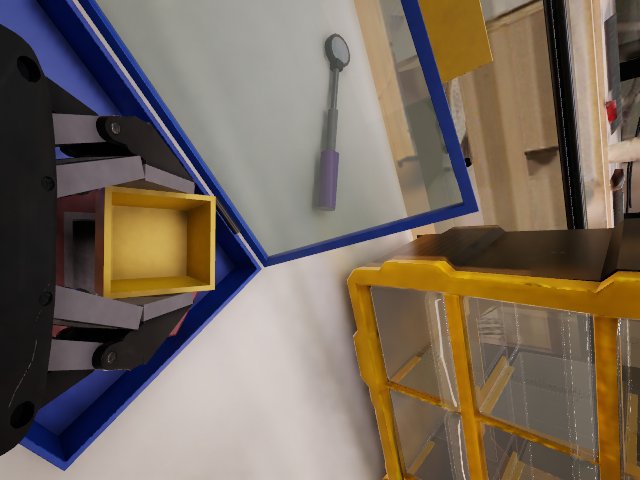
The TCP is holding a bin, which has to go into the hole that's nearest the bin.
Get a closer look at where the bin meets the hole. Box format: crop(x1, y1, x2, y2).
crop(0, 150, 210, 360)
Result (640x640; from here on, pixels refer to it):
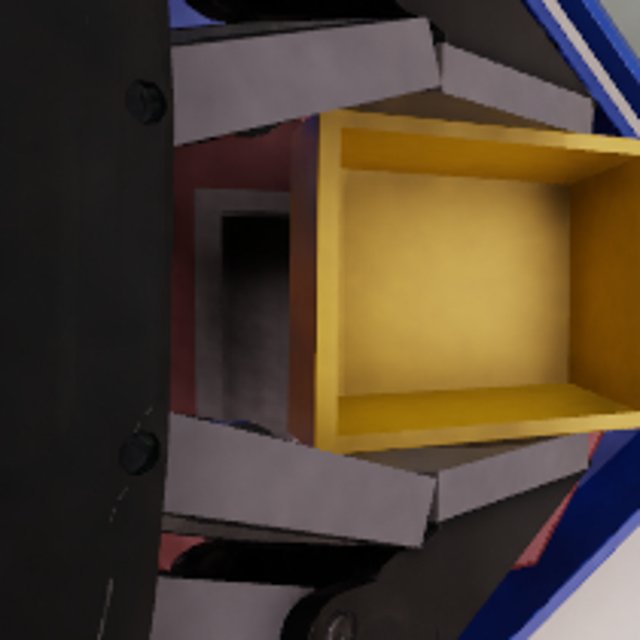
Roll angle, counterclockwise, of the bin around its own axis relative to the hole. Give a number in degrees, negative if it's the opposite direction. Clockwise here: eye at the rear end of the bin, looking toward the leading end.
-1
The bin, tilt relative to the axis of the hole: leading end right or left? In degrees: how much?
right, 4°
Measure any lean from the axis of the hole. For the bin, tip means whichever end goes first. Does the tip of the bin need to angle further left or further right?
Further left
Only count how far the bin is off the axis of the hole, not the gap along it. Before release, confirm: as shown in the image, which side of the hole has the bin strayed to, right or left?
Right
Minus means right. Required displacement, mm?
3.9 mm
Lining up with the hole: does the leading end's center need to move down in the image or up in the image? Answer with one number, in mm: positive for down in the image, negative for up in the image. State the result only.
11.6
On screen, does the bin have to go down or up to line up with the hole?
Down
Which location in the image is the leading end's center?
[455, 282]
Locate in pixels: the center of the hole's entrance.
[387, 347]
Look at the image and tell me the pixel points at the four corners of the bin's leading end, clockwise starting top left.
[291, 131], [595, 158], [593, 409], [287, 433]
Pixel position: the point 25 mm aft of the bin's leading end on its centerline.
[498, 282]
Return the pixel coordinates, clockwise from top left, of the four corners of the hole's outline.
[220, 210], [522, 219], [525, 460], [224, 501]
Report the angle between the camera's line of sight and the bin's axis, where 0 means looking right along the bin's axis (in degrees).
13°
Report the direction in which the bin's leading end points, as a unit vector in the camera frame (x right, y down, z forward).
[-0.65, 0.01, 0.76]
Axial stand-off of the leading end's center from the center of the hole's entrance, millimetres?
Unclear from nearly end-on: probably 18 to 40 mm. A side view would settle it.
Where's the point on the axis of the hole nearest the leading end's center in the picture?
[429, 353]
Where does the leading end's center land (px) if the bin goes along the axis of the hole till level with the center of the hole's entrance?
[411, 283]
